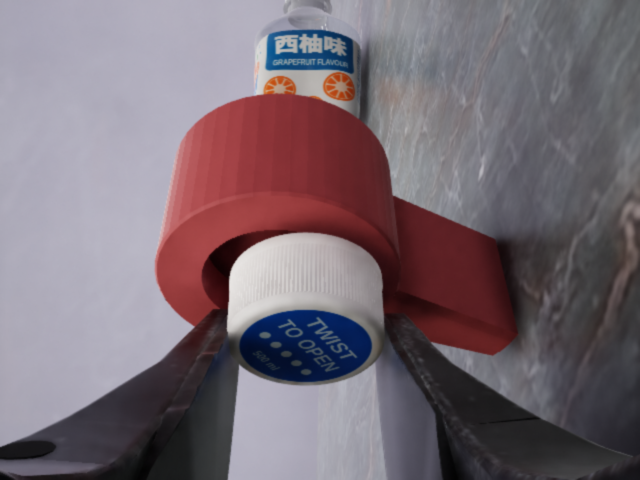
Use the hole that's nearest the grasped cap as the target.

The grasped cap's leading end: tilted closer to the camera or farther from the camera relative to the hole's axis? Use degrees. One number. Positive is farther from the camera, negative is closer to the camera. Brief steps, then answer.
If it were straight, the grasped cap would be seen about 51° from end-on
It's seen about 52° from end-on
Its rear end leans 52 - 51 = 1° farther from the camera, so its leading end points closer to the camera
Answer: -1

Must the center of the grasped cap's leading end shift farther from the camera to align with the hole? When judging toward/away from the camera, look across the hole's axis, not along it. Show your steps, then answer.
Leading end at (306, 282), hole at (278, 282)
Gap along the axis ≈ 2.4 mm
Pushed straight in, it lands at (306, 273)
Its miss has a component of 9.4 px closer to the camera
Scale that way ≈ 3.07 px/mm
Offset = 9.4 / 3.07 = 3.1 mm
Answer: Yes

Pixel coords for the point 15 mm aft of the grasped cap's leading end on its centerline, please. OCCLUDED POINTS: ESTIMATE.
(305, 345)

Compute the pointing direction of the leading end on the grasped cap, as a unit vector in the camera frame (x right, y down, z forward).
[-0.01, -0.75, 0.66]

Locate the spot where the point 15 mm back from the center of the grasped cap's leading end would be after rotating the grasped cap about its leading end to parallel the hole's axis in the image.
(305, 344)

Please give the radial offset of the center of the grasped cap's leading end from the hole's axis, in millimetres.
6.4 mm
